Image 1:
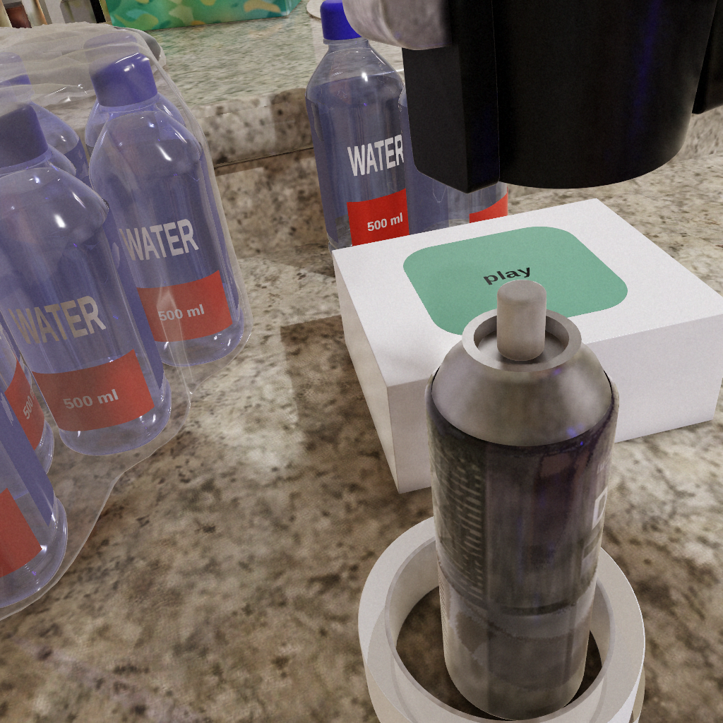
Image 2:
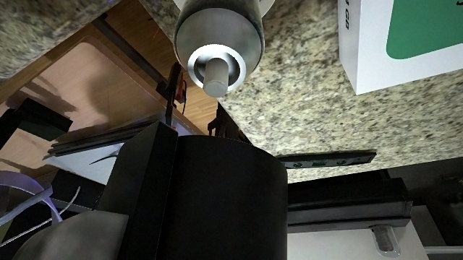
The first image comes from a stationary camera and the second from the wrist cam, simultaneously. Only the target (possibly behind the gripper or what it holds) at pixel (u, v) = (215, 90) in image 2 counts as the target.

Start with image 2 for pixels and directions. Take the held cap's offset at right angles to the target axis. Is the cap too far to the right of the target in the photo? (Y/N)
Y

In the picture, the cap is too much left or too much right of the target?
Too much right

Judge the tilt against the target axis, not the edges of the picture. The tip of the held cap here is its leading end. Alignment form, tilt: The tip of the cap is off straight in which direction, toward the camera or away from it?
The tip is off straight by 3° toward the camera.

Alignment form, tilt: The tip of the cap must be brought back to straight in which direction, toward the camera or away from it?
The tip must be brought back 3° away from the camera.

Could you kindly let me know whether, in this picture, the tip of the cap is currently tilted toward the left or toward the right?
The tip is tilted toward the right.

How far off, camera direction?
6.3 mm too far from the camera.
